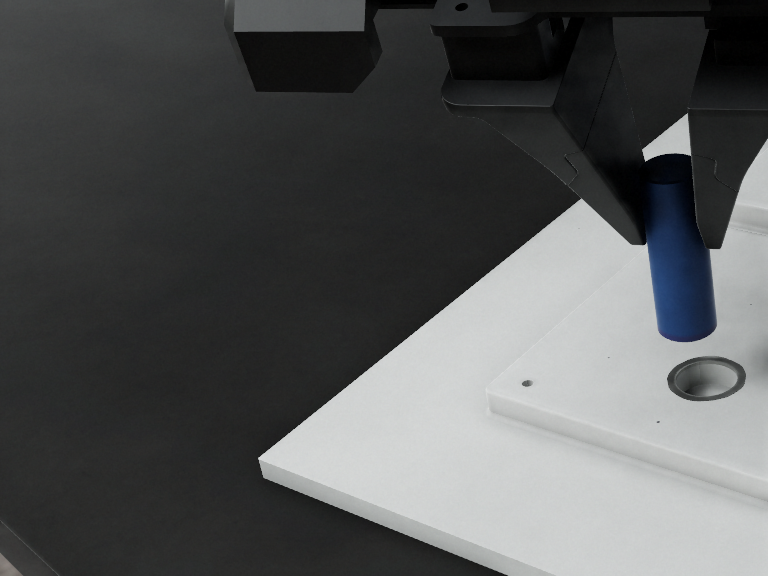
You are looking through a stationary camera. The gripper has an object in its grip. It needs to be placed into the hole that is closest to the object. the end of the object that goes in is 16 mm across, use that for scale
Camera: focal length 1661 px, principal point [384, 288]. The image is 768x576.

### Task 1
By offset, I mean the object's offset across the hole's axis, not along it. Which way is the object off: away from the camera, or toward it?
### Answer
toward

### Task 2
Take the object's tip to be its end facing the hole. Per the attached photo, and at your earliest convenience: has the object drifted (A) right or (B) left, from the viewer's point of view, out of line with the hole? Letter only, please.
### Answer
B

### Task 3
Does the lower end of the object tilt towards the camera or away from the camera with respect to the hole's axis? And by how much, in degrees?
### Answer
1.2 degrees away
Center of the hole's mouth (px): [706, 378]
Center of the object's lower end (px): [687, 326]
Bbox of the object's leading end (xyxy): [657, 310, 717, 343]
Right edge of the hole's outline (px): [737, 375]
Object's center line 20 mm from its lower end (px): [680, 264]
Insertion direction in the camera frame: [0.17, 0.85, 0.50]
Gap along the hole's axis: 22.1 mm
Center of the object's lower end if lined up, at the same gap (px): [700, 312]
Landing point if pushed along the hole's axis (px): [694, 393]
